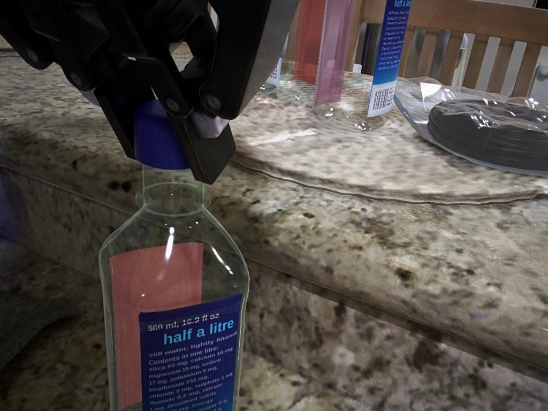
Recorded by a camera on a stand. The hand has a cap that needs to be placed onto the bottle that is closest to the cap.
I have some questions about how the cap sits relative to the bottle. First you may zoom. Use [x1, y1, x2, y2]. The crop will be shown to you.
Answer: [120, 70, 250, 200]
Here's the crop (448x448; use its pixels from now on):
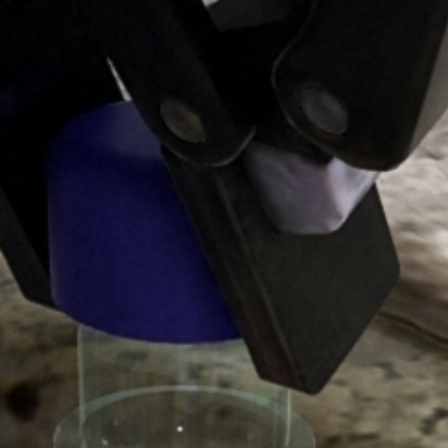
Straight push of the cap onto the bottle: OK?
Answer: No. Swing the cap's rear end 3 degrees further from the camera, pivoting on its bottom. Then push it straight on.
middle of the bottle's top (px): [186, 333]
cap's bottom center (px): [187, 290]
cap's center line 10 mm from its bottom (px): [185, 210]
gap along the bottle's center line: 5.4 mm
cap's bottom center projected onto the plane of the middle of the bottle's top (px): [187, 332]
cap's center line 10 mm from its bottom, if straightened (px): [187, 209]
